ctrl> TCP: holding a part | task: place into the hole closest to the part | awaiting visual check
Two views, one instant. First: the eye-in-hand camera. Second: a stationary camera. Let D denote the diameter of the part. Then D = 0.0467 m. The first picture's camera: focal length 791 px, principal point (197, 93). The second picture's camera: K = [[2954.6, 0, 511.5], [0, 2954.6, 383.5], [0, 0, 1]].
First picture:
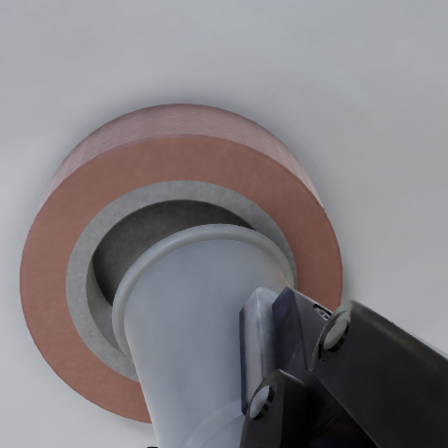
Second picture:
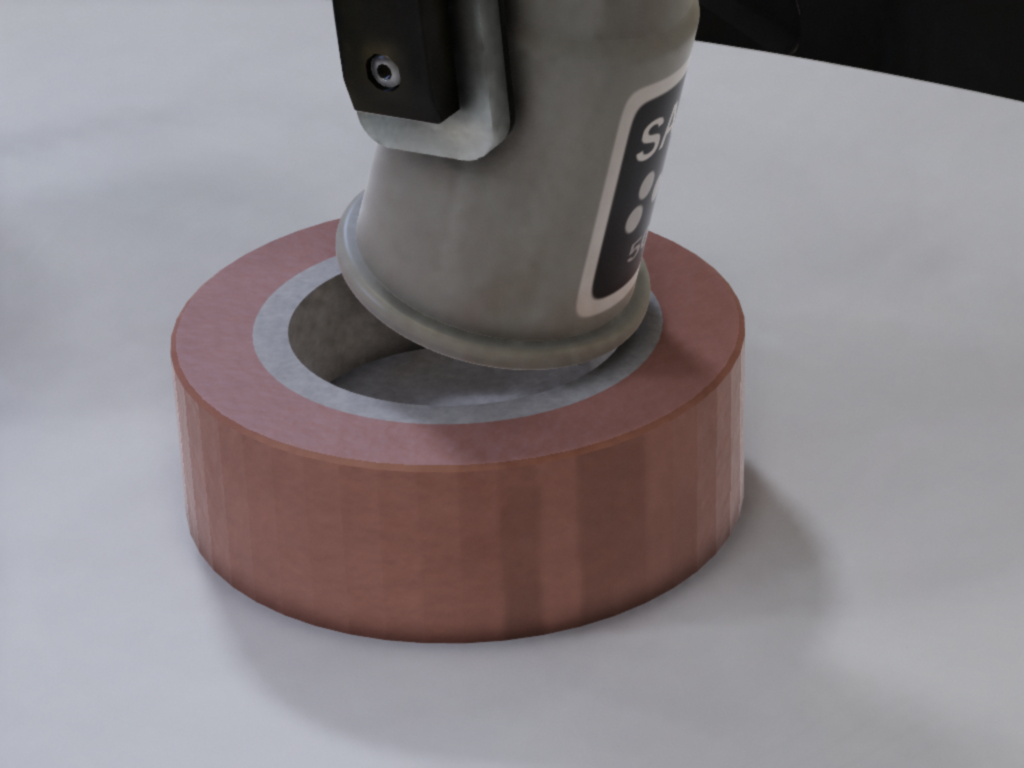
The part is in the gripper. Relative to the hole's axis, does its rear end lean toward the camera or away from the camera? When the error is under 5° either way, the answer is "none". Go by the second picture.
toward

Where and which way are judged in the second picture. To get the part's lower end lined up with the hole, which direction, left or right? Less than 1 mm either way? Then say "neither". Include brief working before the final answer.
Leading end at (490, 276), hole at (457, 322)
Gap along the axis ≈ 7.0 mm
Pushed straight in, it lands at (492, 318)
Its miss has a component of 34.8 px right
Scale that way ≈ 6.79 px/mm
Offset = 34.8 / 6.79 = 5.1 mm
=> left

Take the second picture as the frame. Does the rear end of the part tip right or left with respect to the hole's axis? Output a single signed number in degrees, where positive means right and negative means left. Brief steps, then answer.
Leading end at (490, 276)
30 mm back along its center line: (532, 106)
If it were straight, that would be at (483, 86)
The difference has a component of 47.3 px right
At about 7.1 px/mm, that's 47.3 / 7.1 = 6.7 mm
Its rear end leans asin(6.7 / 30) = 13° that way, so its leading end points left
=> 13
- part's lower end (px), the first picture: (202, 299)
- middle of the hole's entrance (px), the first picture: (182, 288)
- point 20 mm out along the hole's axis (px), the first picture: (182, 330)
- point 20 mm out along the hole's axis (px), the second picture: (452, 199)
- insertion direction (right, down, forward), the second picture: [0.03, 0.88, 0.48]
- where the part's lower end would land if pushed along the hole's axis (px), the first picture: (201, 285)

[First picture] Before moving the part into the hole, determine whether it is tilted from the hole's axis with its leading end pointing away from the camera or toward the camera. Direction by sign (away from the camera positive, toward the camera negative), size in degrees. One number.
-10

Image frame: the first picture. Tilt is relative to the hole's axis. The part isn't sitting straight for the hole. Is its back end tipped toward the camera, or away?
Away
